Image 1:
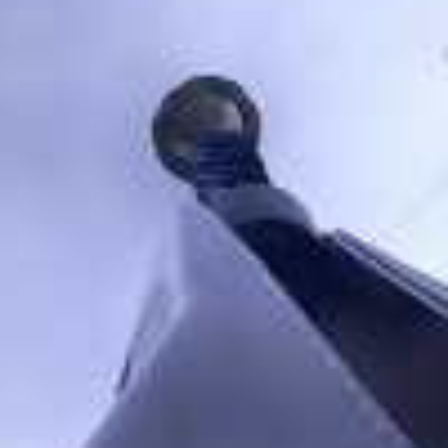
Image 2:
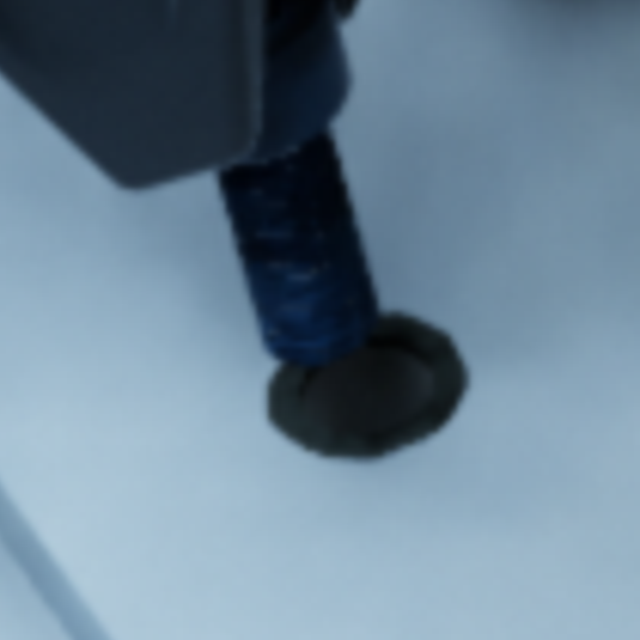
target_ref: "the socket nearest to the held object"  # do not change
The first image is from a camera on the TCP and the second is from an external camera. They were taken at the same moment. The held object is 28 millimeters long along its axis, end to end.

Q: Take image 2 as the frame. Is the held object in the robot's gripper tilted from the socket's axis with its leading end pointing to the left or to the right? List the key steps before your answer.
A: Leading end at [322, 329]
10 mm back along its center line: [291, 215]
If it were straight, that would be at [298, 225]
The difference has a component of 5.1 px to the left
At about 15.32 px/mm, that's 5.1 / 15.32 = 0.3 mm
Its back end leans asin(0.3 / 10) = 2° that way, so its leading end points to the right
Final answer: right

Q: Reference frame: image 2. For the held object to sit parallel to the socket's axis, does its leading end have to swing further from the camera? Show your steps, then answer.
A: If it were straight, the held object would be seen about 44° from end-on
It's seen about 51° from end-on
Its back end leans 51 - 44 = 7° further from the camera, so its leading end points nearer to the camera
Final answer: yes
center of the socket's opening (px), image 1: [207, 131]
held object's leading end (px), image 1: [224, 162]
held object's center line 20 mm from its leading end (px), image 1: [250, 242]
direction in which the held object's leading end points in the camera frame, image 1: [-0.16, -0.43, 0.89]
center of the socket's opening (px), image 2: [366, 385]
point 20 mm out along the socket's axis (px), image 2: [319, 179]
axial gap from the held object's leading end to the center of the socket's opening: 6.2 mm
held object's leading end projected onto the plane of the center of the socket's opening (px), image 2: [337, 392]
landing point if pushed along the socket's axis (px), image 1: [213, 146]

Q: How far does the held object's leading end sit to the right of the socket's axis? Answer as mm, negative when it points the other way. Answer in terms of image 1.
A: 0.7
